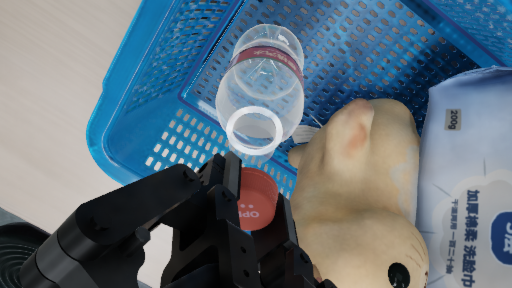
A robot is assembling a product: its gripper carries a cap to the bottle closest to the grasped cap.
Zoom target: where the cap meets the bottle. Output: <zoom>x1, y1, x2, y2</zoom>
<zoom>170, 70, 340, 240</zoom>
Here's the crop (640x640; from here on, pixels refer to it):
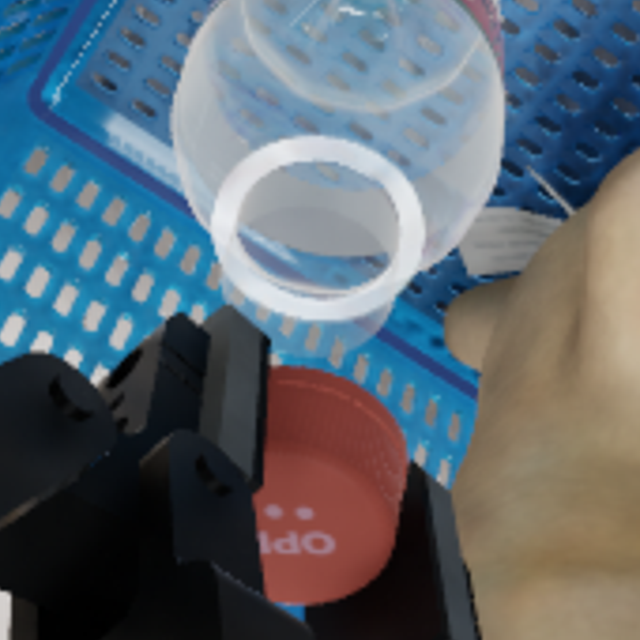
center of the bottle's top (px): (317, 234)
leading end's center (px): (299, 450)
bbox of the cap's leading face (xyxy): [192, 364, 408, 529]
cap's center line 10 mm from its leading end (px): (287, 503)
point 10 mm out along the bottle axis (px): (310, 267)
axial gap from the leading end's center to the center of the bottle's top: 37.8 mm
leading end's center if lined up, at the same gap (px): (290, 375)
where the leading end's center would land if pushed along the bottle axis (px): (324, 302)
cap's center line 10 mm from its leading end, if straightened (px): (291, 498)
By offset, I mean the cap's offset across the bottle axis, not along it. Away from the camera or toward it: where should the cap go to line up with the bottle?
Toward it
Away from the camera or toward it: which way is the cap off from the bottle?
away
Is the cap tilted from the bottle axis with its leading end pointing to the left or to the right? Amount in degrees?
2° right
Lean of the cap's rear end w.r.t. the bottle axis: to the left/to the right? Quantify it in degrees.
2° left
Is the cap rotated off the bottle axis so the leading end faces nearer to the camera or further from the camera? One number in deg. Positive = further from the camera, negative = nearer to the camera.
-6
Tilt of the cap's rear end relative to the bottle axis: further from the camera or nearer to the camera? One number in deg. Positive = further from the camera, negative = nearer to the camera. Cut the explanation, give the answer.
6
